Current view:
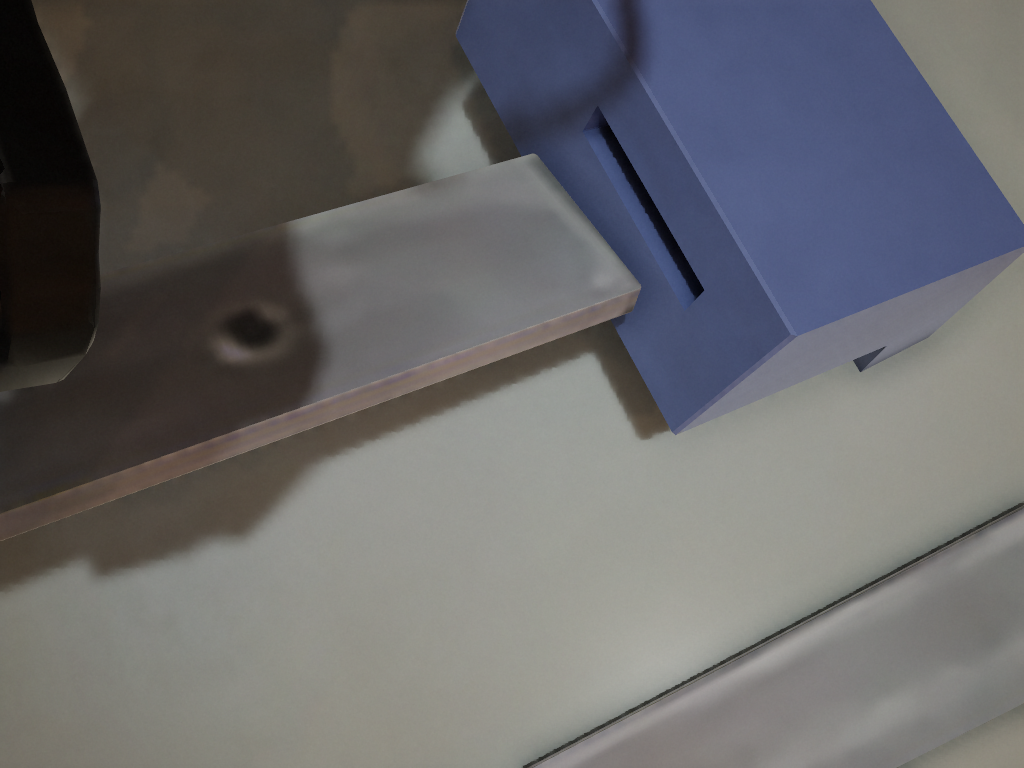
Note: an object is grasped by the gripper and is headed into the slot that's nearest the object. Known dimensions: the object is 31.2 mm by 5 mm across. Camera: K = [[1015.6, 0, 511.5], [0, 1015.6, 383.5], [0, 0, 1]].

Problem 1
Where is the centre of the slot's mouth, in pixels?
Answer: x=640, y=207

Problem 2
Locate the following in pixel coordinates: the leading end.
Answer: x=586, y=226

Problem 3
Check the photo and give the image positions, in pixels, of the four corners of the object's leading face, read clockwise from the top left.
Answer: x=535, y=152, x=649, y=282, x=640, y=306, x=530, y=177

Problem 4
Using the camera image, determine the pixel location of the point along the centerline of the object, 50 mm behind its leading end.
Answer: x=275, y=324

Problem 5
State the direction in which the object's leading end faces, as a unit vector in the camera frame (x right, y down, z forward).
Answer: [0.84, -0.32, 0.44]

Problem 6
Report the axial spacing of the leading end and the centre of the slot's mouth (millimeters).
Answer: 4.5 mm

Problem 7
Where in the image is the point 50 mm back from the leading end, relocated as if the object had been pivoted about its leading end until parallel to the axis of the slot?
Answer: x=273, y=319

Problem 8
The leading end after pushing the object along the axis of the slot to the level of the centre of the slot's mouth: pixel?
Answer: x=610, y=219

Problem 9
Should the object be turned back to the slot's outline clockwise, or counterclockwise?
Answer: clockwise

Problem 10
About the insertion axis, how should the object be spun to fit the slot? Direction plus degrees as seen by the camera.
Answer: CW 16°

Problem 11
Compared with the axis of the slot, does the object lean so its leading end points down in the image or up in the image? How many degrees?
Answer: Up, 1 degree

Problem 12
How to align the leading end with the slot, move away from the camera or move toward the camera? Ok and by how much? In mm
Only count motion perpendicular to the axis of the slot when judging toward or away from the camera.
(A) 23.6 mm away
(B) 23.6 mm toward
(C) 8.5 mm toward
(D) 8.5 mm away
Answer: C

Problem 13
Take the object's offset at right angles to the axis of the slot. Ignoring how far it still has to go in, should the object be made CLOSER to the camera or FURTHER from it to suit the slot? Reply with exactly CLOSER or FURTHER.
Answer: CLOSER
